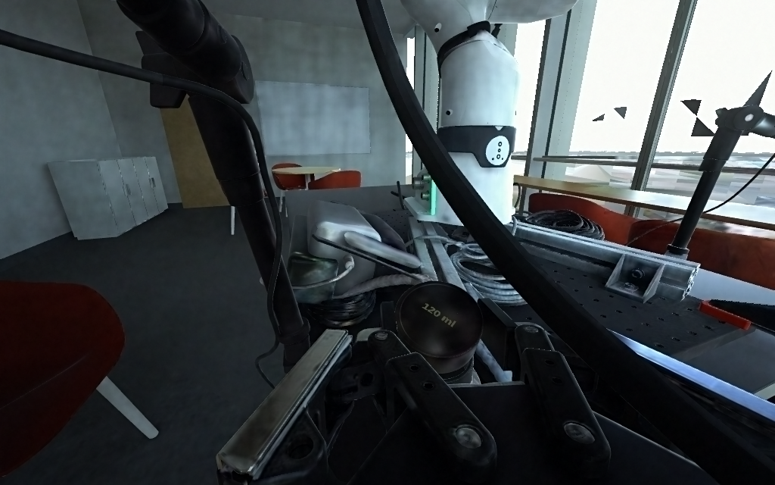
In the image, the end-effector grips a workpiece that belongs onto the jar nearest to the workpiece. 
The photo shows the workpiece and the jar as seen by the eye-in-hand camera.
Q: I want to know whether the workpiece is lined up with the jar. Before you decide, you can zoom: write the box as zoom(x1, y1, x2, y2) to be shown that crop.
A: zoom(350, 260, 510, 420)
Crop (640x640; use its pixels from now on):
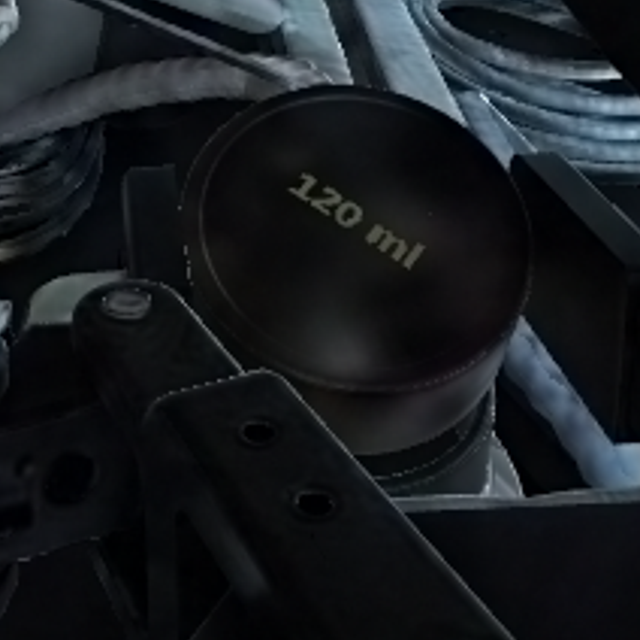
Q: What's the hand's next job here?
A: Swing the workpiece's top 5° left and 22° away from the camera, pivoting on its lower end. Then push it straight on.
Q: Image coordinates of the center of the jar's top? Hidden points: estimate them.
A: (338, 365)
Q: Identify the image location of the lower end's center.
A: (341, 286)
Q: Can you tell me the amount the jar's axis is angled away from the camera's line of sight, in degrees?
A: 51
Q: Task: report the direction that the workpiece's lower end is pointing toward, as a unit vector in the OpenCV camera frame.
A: [-0.01, 0.76, 0.65]
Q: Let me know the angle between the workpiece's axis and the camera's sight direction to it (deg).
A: 33
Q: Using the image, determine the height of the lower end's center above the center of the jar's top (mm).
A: 13.9
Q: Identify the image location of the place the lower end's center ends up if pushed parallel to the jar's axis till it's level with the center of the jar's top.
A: (336, 366)
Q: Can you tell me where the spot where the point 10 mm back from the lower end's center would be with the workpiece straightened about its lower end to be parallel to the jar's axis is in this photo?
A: (344, 226)
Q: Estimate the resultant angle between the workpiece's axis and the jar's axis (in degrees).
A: 22
